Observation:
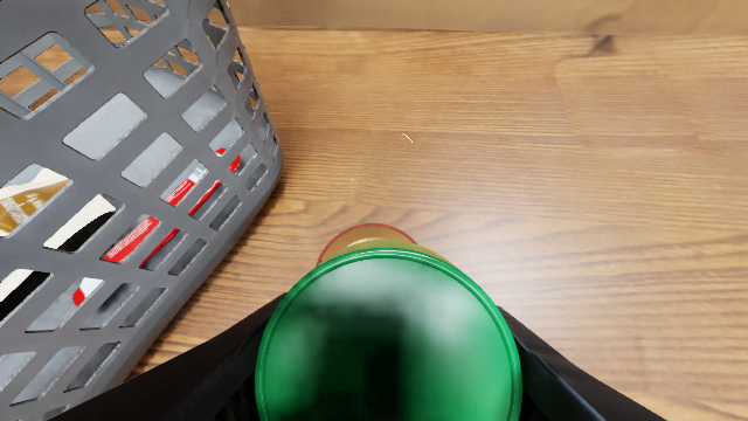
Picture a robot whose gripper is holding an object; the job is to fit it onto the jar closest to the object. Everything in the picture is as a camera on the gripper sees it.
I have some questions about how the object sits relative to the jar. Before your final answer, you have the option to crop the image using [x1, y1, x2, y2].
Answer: [170, 51, 540, 421]
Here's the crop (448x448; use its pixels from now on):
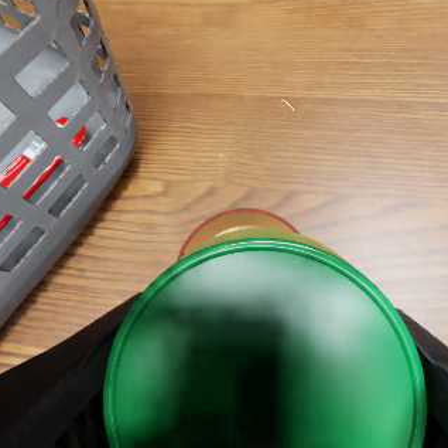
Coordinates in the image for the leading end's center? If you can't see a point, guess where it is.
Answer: (261, 354)
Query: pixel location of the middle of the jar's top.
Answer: (244, 274)
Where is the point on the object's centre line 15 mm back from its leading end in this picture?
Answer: (261, 386)
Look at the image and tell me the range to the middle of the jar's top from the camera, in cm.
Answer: 13.6 cm
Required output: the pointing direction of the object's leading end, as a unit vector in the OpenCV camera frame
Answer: [0.04, 0.03, 1.00]
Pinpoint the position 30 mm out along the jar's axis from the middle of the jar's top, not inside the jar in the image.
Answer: (237, 258)
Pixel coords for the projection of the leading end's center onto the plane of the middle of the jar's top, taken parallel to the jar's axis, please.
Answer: (263, 350)
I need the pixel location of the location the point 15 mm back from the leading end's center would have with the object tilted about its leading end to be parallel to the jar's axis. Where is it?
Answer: (259, 357)
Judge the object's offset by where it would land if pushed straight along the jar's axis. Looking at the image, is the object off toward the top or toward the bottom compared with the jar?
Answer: It's off toward the bottom of the image.
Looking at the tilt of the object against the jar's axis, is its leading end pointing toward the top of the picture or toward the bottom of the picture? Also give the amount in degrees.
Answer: 23 degrees up
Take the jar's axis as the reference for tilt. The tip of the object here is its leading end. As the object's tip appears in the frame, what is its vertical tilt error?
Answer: Tip tilted up
